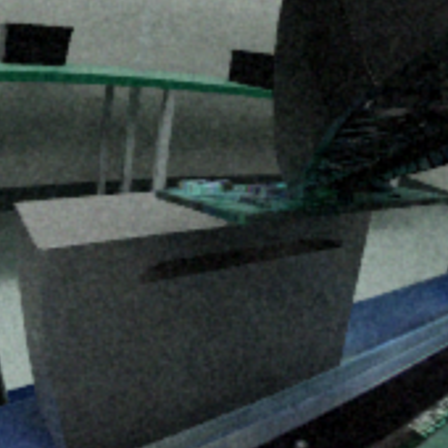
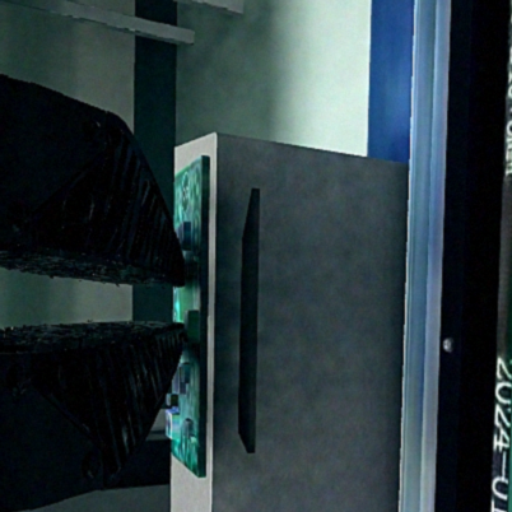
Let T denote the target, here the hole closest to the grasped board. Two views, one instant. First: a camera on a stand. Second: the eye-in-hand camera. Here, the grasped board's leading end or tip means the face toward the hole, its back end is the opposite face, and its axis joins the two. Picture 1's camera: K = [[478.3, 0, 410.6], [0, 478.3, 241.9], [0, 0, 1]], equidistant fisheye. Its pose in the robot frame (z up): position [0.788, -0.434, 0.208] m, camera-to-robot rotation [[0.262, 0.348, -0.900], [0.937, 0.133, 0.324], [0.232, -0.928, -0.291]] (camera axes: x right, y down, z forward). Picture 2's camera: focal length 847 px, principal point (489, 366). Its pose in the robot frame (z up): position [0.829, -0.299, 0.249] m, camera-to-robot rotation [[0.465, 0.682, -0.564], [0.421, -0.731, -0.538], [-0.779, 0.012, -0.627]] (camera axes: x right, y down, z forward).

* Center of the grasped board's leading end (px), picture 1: (275, 183)
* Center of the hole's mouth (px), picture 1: (256, 254)
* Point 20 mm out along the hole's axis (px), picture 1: (307, 285)
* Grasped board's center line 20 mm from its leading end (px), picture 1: (333, 194)
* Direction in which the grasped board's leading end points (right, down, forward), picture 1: [-0.82, -0.20, 0.53]
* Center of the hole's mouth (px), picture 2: (248, 322)
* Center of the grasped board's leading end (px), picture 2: (172, 316)
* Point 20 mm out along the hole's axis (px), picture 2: (283, 324)
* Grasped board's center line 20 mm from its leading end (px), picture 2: (188, 317)
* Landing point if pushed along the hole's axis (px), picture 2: (170, 316)
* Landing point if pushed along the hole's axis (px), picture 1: (270, 181)

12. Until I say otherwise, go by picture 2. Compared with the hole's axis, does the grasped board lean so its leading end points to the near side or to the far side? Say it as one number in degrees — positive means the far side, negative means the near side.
9

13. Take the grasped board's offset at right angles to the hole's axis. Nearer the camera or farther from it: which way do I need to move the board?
Farther from it.
